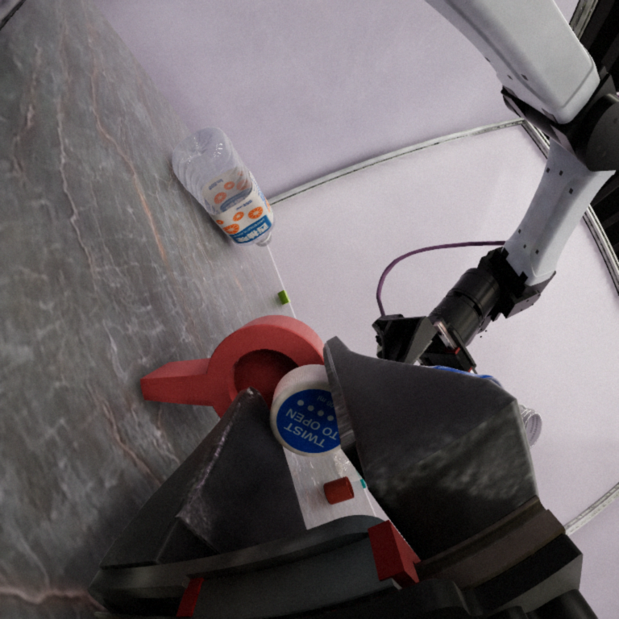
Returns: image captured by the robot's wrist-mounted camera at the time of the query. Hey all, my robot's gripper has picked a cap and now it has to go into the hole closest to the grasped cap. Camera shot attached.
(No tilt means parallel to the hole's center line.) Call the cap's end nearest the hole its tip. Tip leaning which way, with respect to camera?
Toward the camera.

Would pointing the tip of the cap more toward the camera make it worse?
Yes
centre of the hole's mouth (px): (266, 388)
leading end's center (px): (314, 402)
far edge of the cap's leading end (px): (304, 435)
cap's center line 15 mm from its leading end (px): (314, 422)
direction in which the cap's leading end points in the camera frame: [0.02, -0.16, 0.99]
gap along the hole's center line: 6.0 mm
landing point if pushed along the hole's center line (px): (314, 396)
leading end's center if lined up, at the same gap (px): (263, 393)
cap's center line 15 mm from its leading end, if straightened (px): (313, 419)
